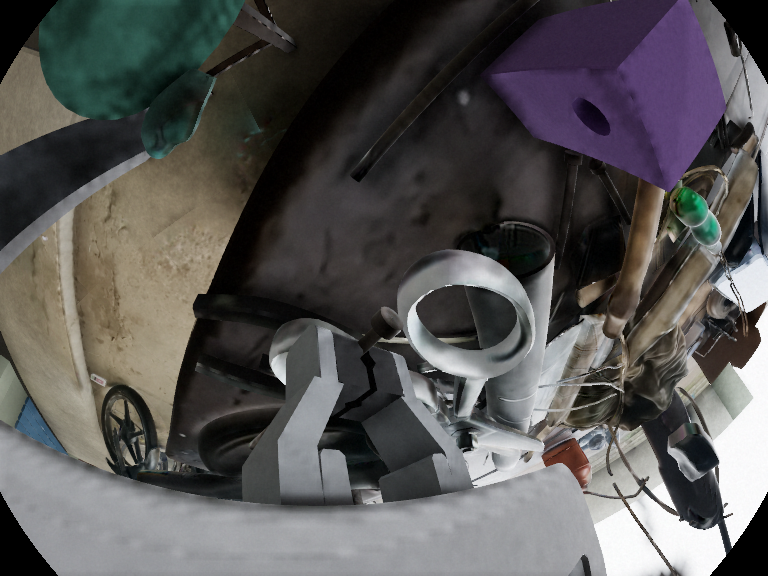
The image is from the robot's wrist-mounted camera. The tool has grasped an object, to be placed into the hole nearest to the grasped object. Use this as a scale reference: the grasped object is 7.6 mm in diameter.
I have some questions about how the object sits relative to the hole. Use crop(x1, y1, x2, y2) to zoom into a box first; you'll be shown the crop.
crop(310, 0, 740, 430)
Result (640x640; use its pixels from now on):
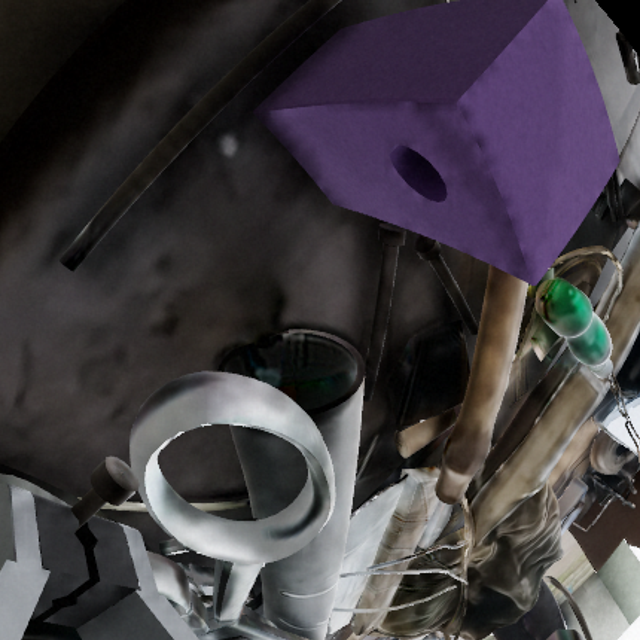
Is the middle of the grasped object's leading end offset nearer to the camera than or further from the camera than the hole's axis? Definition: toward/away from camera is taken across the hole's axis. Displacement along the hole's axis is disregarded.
Nearer
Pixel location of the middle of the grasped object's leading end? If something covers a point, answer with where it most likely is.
[122, 473]
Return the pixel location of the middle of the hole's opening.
[417, 173]
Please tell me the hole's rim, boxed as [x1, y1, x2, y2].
[389, 144, 447, 202]
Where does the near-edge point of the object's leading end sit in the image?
[114, 480]
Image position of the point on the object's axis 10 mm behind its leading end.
[87, 507]
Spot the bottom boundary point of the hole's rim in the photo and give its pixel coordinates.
[444, 201]
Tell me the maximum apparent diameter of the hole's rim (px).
75
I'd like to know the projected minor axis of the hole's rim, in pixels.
30
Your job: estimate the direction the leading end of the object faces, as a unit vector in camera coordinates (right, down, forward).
[0.63, -0.66, -0.41]
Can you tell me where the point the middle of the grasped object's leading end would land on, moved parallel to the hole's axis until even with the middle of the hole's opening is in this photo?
[420, 169]
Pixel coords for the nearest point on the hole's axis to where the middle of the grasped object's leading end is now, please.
[126, 471]
